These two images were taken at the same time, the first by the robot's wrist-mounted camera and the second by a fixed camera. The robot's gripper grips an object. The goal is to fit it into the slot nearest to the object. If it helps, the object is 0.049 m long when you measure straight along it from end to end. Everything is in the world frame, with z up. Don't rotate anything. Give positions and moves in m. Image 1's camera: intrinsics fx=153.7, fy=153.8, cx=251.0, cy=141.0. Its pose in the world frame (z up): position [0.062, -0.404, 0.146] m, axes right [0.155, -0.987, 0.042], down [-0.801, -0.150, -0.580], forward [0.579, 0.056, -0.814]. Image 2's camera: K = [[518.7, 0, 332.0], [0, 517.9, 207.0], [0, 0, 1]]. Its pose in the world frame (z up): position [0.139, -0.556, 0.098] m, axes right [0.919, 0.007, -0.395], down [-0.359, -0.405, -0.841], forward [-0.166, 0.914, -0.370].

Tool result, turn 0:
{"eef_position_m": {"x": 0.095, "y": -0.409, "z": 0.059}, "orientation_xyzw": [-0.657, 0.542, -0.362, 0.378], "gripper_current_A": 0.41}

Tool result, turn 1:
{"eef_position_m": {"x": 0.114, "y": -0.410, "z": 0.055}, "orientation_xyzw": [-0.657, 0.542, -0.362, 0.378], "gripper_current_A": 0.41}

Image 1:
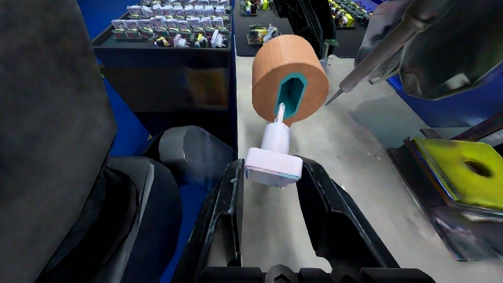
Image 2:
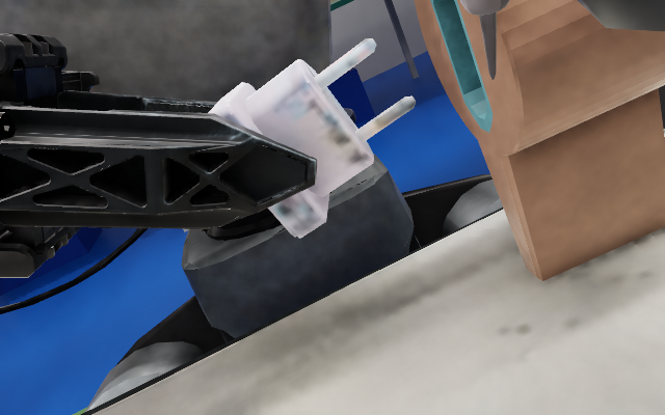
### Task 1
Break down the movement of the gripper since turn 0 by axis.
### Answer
{"x": 0.019, "y": -0.001, "z": -0.004}

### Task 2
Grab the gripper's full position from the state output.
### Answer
{"x": 0.114, "y": -0.410, "z": 0.055}

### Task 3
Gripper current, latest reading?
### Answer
0.41 A

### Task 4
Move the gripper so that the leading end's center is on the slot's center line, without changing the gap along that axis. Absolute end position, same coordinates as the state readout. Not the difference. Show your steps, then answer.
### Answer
Now at {"x": 0.114, "y": -0.410, "z": 0.055}
Move by {"x": 0.001, "y": -0.009, "z": -0.001}
x: 0.114 + 0.001 = 0.115
y: -0.410 - 0.009 = -0.419
z: 0.055 - 0.001 = 0.054
Final answer: {"x": 0.115, "y": -0.419, "z": 0.054}
